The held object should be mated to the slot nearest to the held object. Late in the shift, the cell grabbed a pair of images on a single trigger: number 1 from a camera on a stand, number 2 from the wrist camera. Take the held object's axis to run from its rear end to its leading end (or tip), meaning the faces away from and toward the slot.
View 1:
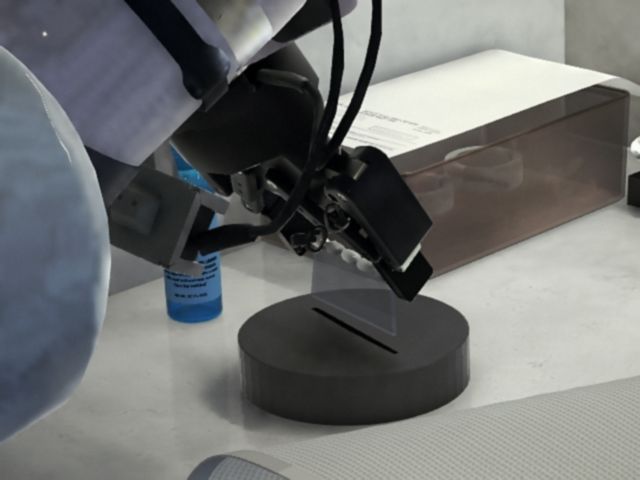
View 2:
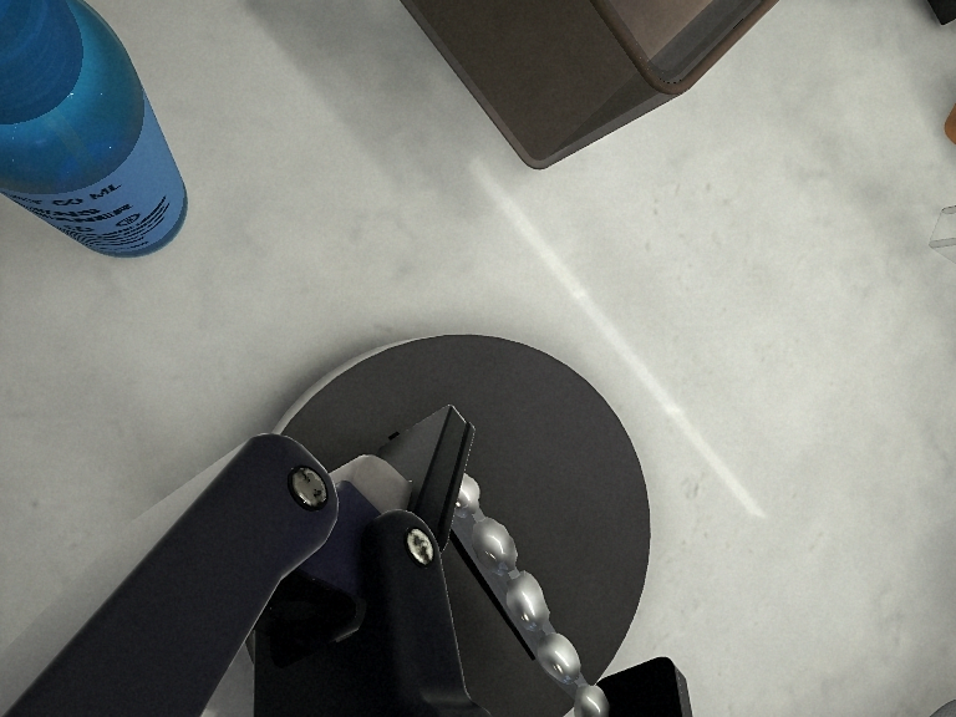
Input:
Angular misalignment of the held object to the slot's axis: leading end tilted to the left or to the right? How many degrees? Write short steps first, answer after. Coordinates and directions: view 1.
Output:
Leading end at [352, 315]
30 mm back along its center line: [350, 259]
If it were straight, that would be at [350, 260]
The difference has a component of 0.8 px to the right
At about 1.99 px/mm, that's 0.8 / 1.99 = 0.4 mm
Its rear end leans asin(0.4 / 30) = 1° that way, so its leading end points to the left
So: 1° left
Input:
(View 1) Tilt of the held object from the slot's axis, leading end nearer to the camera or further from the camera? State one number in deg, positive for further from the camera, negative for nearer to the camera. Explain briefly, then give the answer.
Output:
If it were straight, the held object would be seen about 68° from end-on
It's seen about 70° from end-on
Its rear end leans 70 - 68 = 2° further from the camera, so its leading end points nearer to the camera
So: -2
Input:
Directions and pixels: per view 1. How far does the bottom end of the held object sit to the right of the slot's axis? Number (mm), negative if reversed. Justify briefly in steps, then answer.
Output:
Leading end at [352, 315], slot at [353, 330]
Gap along the axis ≈ 7.9 mm
Pushed straight in, it lands at [353, 329]
Its miss has a component of 0.1 px to the left
Scale that way ≈ 1.97 px/mm
Offset = 0.1 / 1.97 = 0.1 mm
So: -0.1
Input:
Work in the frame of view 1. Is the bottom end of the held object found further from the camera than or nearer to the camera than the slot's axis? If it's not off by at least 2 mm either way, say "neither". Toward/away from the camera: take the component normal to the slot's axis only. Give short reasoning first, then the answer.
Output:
View 1: leading end at [352, 315], slot at [353, 330]
View 2: leading end at [475, 558], slot at [466, 551]
Let g be the gap along the axis, d the offset away from view 1's camera, and s the offset to the right in view 1
s ≈ 0.0 mm
In view 1 it looks 7.5 mm out along the axis: 0.92 g + 0.38 d = 7.5
In view 2 it looks 2.9 mm out along the axis: 0.42 g - 0.64 d + 0.64 s = 2.9
Solving: g = 7.9 mm, d = 0.6 mm
So: neither
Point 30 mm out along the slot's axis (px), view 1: [350, 275]
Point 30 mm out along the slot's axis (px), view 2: [507, 590]
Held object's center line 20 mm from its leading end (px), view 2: [505, 581]
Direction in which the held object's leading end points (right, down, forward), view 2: [-0.34, 0.03, 0.94]
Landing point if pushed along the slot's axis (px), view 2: [466, 549]
